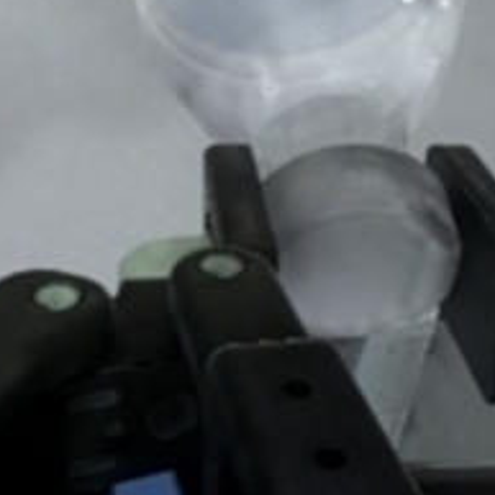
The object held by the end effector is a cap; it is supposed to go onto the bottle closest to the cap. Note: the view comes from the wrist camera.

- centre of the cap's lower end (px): [344, 211]
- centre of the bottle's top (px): [340, 193]
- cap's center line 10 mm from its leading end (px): [354, 265]
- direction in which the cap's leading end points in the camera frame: [-0.03, -0.64, 0.77]
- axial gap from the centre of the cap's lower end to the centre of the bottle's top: 5.1 mm
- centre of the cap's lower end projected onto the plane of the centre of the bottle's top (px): [338, 184]
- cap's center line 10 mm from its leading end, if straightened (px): [355, 266]
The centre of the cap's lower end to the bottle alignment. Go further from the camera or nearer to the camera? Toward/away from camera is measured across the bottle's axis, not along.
further
